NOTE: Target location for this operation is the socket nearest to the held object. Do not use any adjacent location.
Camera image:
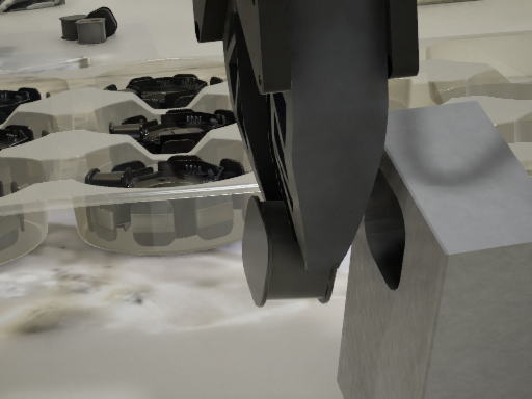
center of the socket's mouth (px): [383, 227]
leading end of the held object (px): [326, 248]
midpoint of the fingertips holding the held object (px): [287, 259]
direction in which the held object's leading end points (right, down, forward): [0.97, -0.04, 0.25]
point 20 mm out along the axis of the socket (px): [315, 237]
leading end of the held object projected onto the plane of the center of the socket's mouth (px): [374, 241]
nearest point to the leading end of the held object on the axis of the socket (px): [335, 234]

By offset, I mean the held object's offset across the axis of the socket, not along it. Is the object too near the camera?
No

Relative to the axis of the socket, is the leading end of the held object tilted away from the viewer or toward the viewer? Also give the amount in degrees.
away, 1 deg

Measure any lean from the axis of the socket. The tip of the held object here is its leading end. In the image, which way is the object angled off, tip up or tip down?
Tip down
